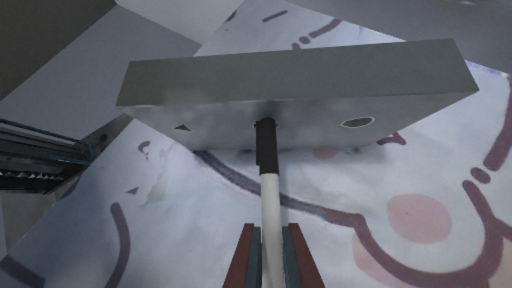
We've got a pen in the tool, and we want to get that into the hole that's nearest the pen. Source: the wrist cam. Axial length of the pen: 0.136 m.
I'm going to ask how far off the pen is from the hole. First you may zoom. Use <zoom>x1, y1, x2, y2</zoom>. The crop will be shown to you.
<zoom>210, 80, 340, 210</zoom>
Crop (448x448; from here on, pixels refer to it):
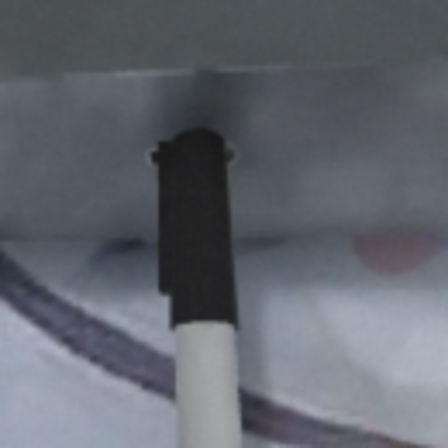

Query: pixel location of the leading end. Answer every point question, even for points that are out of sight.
(191, 141)

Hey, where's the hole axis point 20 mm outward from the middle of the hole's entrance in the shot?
(194, 253)

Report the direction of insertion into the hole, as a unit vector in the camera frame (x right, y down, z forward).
[0.01, -0.95, 0.31]

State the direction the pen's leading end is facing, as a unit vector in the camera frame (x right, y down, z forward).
[0.00, -0.92, 0.39]

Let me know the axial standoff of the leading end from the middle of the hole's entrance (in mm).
1.9 mm

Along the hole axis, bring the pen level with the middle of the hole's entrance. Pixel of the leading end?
(191, 131)

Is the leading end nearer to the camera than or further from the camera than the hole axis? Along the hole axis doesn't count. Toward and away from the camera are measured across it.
Nearer

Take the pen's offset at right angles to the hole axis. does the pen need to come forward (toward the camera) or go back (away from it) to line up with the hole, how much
back, 11.0 mm

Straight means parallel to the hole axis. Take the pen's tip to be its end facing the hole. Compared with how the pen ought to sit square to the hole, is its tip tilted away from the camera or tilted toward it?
Away from the camera

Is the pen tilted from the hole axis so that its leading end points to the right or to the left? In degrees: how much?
Left, 1 degree

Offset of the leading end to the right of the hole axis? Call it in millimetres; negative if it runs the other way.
-0.1
